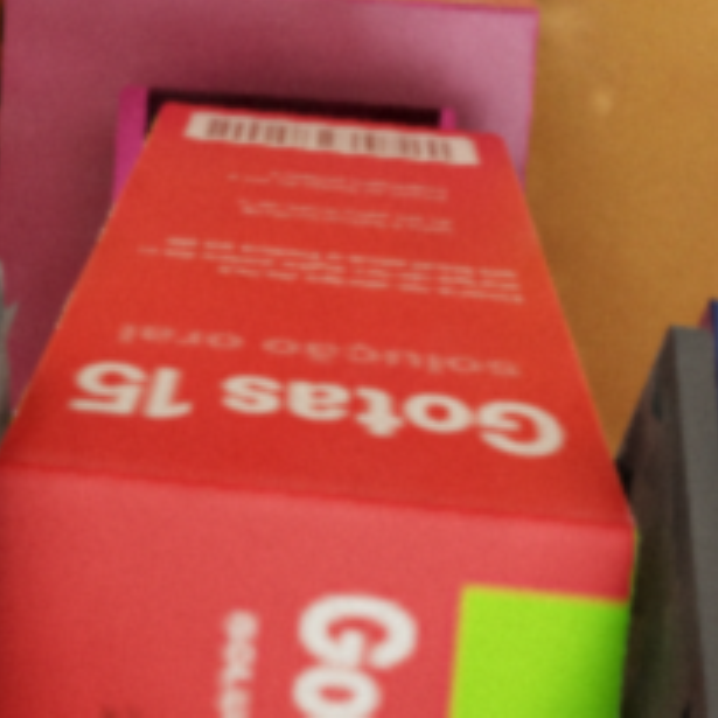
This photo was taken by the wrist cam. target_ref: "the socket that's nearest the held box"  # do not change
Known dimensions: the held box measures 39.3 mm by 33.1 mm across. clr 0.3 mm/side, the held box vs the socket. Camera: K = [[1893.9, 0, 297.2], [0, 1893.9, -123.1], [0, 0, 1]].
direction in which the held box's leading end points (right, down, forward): [0.03, -0.09, 1.00]
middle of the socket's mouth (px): (274, 291)

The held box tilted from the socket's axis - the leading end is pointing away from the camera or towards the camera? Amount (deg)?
away, 0.9°
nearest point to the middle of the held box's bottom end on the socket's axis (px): (270, 315)
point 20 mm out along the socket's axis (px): (263, 362)
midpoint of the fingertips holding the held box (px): (315, 407)

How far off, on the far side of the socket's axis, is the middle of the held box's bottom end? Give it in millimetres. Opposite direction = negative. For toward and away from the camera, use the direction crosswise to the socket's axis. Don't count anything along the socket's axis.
-0.6
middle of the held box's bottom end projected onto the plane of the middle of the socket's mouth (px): (316, 290)

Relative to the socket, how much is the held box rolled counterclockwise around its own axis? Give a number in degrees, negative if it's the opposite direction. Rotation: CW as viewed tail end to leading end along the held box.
-1.2

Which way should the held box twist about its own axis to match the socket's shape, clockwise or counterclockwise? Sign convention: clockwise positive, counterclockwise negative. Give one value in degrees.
-1.2

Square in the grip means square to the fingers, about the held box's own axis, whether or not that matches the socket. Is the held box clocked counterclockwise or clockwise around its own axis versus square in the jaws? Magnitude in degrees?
counterclockwise, 0.7°
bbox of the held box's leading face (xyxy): [128, 100, 505, 526]
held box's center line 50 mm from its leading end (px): (299, 542)

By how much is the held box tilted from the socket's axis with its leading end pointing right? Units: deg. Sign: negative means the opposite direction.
-0.3

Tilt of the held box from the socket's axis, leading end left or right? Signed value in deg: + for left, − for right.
0.3

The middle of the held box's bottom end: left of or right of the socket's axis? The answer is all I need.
right

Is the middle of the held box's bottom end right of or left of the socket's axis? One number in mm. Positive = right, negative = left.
4.2
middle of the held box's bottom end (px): (314, 315)
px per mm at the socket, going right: 9.9
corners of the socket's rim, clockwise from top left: (120, 84), (456, 110), (426, 493), (97, 466)
